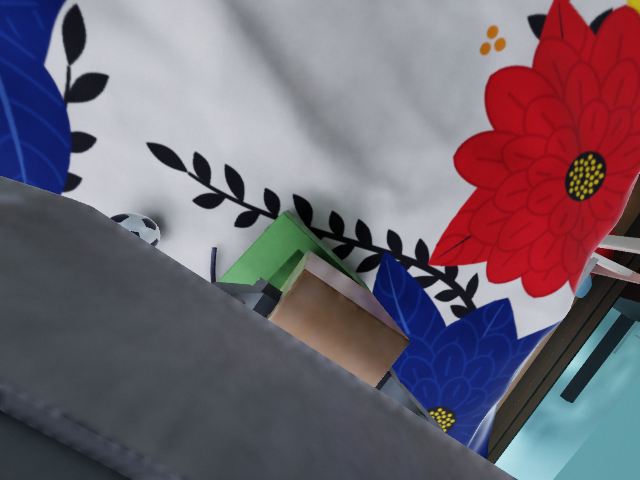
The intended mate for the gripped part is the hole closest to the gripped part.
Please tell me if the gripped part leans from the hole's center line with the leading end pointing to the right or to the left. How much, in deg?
1° right

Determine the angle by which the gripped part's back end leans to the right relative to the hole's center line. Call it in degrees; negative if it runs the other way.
-1

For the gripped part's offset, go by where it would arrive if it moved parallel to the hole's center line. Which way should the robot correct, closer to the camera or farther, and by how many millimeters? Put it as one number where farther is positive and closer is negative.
+4.1 mm

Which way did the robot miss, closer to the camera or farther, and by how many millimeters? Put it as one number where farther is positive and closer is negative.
-4.1 mm

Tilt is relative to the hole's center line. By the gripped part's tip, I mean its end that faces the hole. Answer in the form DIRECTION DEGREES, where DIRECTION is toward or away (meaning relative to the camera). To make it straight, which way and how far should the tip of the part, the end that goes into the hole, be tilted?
toward 5

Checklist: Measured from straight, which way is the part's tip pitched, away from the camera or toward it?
The tip is pitched 5° away from the camera.

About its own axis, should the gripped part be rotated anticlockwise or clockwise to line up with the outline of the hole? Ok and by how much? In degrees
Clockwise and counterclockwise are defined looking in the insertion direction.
9° clockwise

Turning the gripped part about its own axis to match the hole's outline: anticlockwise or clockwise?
Clockwise

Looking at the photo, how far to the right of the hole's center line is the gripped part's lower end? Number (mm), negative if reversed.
+13.6

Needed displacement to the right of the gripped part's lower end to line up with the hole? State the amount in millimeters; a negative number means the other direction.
-13.6
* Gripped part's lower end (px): (318, 303)
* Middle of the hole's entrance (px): (300, 304)
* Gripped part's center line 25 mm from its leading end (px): (318, 320)
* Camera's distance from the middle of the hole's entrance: 15.9 cm
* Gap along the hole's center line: 7.0 mm
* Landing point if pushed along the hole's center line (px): (317, 299)
